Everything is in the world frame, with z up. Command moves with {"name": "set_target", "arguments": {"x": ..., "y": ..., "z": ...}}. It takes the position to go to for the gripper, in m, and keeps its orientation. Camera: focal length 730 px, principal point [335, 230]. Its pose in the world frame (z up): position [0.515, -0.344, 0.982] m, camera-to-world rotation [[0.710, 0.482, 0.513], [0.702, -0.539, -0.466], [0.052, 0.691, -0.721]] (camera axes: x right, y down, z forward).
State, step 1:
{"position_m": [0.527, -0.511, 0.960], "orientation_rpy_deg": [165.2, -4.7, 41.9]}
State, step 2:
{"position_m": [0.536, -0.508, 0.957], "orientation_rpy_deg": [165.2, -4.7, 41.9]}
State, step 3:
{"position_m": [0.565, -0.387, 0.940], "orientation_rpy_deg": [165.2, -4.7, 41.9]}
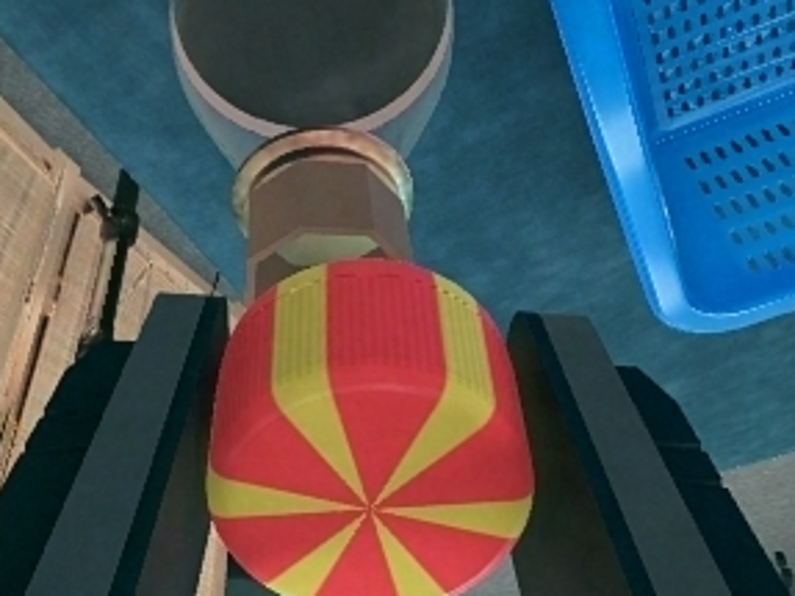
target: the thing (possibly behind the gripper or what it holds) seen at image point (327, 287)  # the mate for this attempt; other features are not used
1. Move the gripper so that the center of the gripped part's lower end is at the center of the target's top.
{"name": "set_target", "arguments": {"x": 0.572, "y": -0.398, "z": 0.914}}

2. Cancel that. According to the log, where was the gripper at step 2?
[0.536, -0.508, 0.957]

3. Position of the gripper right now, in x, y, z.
[0.565, -0.387, 0.940]
